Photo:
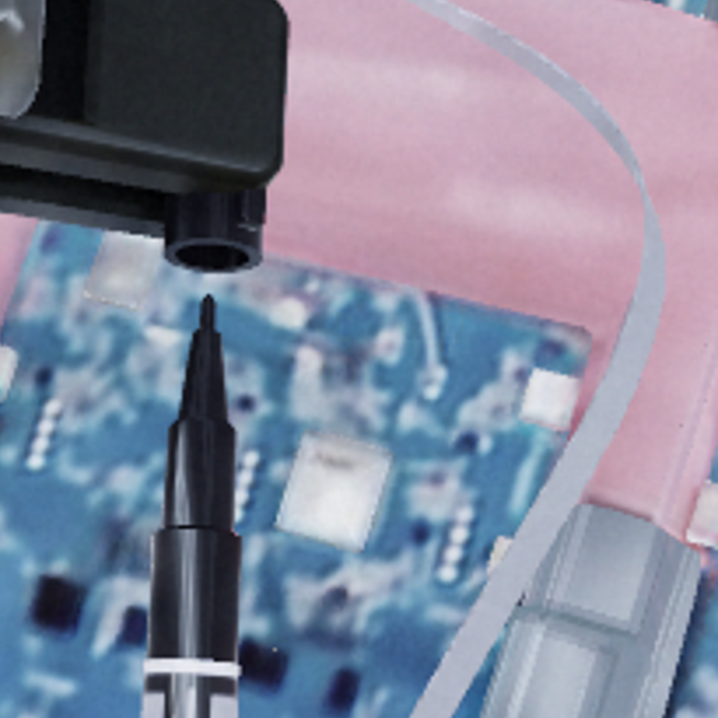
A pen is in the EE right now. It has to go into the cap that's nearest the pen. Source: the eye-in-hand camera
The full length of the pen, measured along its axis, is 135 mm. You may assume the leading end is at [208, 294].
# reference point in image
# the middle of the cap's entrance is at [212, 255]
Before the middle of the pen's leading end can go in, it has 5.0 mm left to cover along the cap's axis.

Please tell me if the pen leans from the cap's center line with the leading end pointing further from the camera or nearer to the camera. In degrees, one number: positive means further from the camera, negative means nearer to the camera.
0
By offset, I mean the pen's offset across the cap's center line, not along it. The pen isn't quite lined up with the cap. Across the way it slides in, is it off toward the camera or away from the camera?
toward
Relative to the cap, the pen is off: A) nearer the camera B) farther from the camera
A
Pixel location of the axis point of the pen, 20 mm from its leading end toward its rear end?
[200, 476]
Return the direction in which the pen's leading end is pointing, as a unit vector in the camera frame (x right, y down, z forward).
[0.04, -0.99, 0.12]
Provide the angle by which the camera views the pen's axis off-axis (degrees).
72
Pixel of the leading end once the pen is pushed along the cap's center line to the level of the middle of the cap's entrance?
[211, 250]
